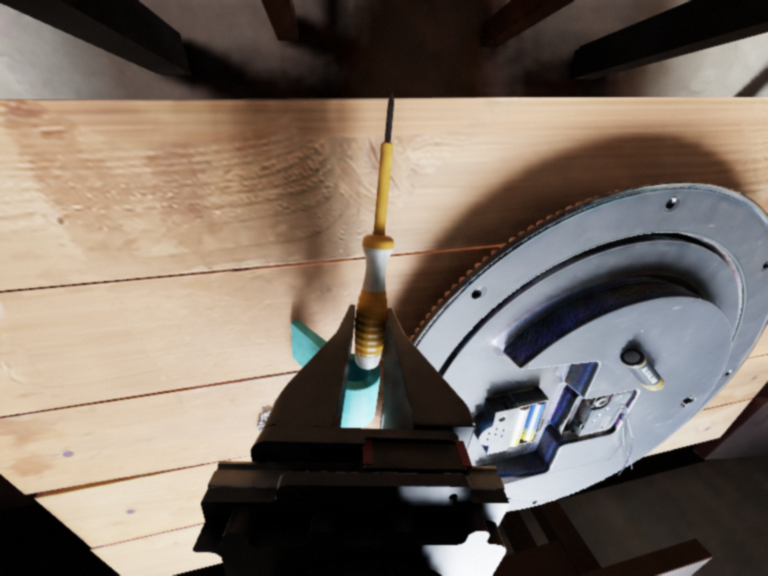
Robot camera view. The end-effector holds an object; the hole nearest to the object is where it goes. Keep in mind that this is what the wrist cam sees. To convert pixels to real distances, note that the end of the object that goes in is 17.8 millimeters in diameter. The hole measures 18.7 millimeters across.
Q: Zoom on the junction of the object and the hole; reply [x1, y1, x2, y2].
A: [300, 290, 440, 430]
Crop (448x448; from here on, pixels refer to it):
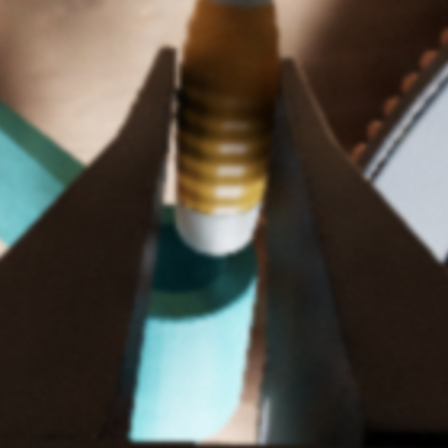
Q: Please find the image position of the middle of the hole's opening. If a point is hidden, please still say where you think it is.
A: (176, 256)
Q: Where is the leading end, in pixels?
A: (214, 239)
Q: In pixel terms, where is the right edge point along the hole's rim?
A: (226, 260)
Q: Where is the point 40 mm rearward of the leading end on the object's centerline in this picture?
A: (232, 38)
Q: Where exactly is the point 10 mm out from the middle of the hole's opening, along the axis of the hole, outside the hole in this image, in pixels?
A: (179, 214)
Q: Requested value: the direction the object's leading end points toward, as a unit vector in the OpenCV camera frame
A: [-0.10, 0.95, 0.29]
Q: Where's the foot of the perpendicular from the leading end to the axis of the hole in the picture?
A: (177, 238)
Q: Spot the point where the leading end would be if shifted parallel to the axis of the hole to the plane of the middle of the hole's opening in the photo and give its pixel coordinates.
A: (212, 256)
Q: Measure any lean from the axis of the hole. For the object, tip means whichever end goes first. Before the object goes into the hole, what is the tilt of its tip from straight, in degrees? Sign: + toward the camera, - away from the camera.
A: +9°
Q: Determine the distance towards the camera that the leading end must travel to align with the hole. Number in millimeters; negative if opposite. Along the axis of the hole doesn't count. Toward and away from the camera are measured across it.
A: 0.6
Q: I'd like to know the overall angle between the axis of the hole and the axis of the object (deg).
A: 9 deg
